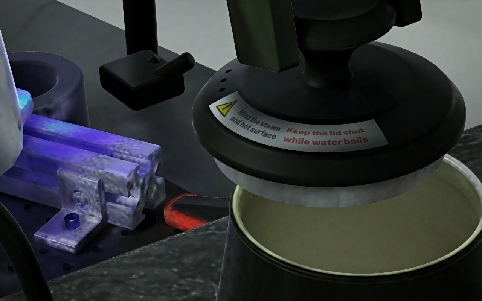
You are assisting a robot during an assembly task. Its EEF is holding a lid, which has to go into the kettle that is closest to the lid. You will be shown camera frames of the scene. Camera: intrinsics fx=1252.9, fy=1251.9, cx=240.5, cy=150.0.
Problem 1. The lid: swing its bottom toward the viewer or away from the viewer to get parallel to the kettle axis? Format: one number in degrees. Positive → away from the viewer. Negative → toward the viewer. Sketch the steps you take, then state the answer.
If it were straight, the lid would be seen about 59° from end-on
It's seen about 59° from end-on
Its top leans 59 - 59 = 0°
Final answer: 0
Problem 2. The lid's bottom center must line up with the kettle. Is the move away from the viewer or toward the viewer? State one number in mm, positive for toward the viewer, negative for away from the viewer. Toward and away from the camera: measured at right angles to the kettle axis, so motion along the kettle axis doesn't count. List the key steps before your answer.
Bottom at [328, 144], kettle at [359, 199]
Gap along the axis ≈ 24.2 mm
Pushed straight in, it lands at [328, 211]
Its miss has a component of 12.6 px toward the viewer
Scale that way ≈ 1.81 px/mm
Offset = 12.6 / 1.81 = 7.0 mm
Final answer: -7.0
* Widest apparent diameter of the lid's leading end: 232 px
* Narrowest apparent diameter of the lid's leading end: 119 px
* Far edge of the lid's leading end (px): [329, 89]
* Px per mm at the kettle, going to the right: 3.2
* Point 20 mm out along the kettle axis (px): [359, 144]
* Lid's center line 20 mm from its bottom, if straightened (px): [327, 85]
